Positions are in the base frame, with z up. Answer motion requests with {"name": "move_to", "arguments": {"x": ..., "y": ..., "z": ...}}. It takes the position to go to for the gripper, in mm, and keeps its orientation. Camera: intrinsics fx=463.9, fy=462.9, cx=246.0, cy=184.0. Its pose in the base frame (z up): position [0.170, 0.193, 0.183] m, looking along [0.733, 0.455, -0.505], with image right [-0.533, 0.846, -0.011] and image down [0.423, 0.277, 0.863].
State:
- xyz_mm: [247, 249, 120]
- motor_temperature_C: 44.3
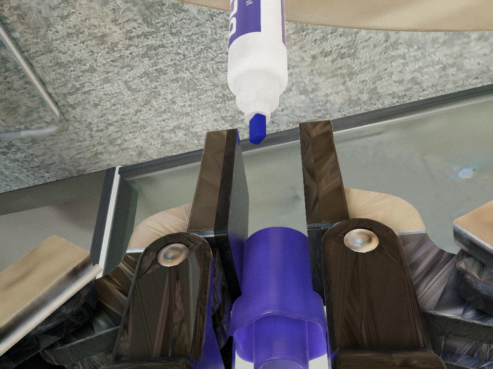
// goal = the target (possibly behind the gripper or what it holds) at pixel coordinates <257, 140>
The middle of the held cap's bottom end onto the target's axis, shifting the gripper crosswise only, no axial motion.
{"name": "move_to", "arguments": {"x": 252, "y": 247, "z": 120}}
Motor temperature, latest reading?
44.3 C
